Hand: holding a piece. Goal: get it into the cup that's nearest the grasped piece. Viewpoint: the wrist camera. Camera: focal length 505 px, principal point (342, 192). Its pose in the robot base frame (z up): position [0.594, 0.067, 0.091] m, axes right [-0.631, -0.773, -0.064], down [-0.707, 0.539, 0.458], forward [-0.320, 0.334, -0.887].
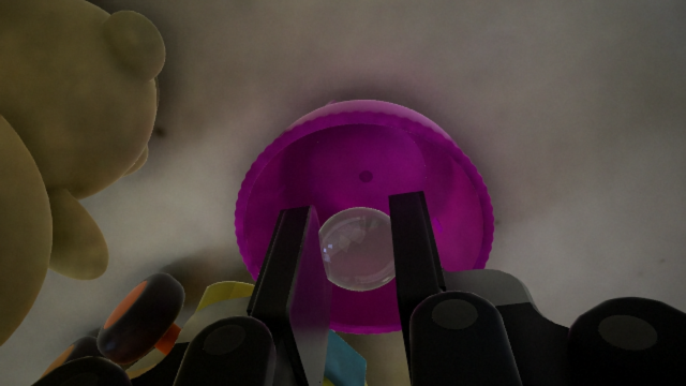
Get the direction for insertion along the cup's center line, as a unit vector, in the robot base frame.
[0.00, 0.00, -1.00]
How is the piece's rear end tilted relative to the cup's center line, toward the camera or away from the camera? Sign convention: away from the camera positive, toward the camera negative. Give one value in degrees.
-8
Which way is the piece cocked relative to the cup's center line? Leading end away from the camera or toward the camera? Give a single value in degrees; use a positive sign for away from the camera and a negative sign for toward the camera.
+8
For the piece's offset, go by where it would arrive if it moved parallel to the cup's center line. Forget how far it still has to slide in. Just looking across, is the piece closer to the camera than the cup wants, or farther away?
closer
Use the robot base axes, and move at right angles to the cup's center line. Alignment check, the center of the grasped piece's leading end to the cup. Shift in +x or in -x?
-x
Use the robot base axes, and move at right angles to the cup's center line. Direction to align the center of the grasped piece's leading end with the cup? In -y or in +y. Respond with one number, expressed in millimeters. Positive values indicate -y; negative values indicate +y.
-0.4
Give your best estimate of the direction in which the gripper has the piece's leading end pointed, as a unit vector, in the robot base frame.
[-0.11, 0.08, -0.99]
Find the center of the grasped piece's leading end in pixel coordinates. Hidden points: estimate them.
(360, 244)
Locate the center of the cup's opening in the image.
(362, 237)
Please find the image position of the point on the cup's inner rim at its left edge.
(243, 230)
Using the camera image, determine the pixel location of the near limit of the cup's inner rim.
(368, 124)
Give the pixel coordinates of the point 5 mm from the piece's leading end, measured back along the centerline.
(359, 254)
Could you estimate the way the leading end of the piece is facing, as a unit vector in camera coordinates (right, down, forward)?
[0.07, -0.33, 0.94]
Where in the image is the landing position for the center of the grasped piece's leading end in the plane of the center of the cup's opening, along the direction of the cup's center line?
(361, 234)
